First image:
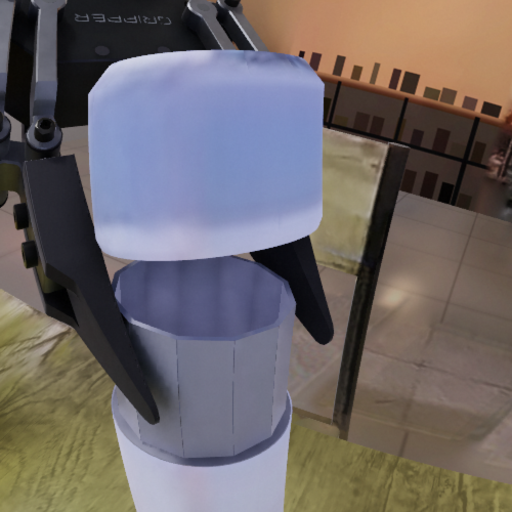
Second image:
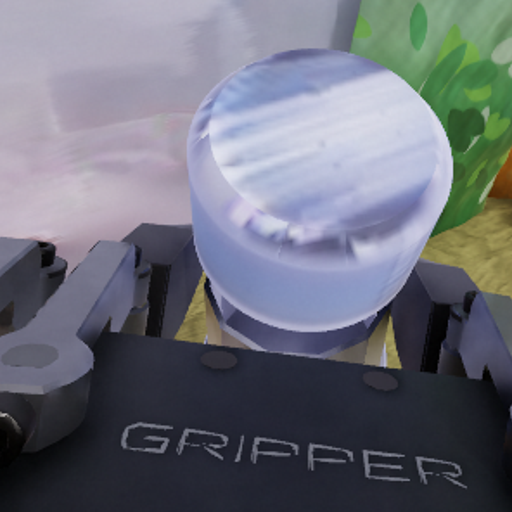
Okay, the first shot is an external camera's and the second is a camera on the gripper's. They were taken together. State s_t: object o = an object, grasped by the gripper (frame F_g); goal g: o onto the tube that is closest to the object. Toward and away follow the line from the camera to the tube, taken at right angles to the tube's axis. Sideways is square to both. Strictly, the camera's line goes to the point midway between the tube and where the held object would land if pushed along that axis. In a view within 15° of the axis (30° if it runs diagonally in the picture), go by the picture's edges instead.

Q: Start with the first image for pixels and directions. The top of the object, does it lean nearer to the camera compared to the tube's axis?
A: No
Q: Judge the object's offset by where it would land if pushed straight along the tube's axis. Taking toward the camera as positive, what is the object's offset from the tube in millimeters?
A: 2.2 mm
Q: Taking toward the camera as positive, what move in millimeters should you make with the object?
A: -2.2 mm
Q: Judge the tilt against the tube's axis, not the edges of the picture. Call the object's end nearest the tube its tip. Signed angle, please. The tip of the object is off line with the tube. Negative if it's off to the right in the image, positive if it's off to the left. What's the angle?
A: -10.3°
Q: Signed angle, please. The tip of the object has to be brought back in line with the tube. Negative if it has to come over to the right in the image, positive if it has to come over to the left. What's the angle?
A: 10.3°
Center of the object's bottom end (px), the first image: (209, 229)
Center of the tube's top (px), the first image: (202, 288)
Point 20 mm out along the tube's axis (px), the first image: (209, 205)
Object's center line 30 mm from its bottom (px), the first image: (206, 87)
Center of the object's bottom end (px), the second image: (307, 223)
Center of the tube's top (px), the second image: (301, 273)
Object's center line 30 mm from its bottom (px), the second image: (323, 144)
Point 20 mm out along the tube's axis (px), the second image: (305, 215)
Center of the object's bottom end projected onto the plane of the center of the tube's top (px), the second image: (304, 266)
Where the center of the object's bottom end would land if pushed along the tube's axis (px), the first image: (204, 292)
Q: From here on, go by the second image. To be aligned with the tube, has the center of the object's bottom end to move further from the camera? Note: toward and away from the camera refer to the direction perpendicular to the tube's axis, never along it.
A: No
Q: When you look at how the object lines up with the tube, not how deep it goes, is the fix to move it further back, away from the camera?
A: No
